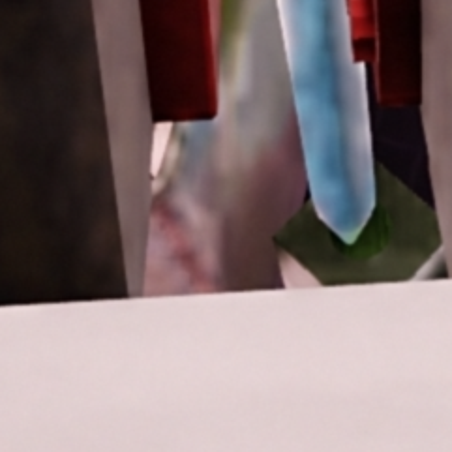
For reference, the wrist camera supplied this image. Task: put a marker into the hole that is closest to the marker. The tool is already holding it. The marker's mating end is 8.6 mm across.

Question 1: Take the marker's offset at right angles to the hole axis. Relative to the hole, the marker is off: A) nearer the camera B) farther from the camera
A
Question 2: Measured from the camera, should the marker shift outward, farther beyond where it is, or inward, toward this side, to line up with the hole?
Outward
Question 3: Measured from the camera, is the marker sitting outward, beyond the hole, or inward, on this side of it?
Inward
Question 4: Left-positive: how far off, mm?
1.8 mm
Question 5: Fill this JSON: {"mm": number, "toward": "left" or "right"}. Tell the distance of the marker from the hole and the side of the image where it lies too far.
{"mm": 1.8, "toward": "left"}
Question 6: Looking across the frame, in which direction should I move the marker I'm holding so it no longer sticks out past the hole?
To the right.
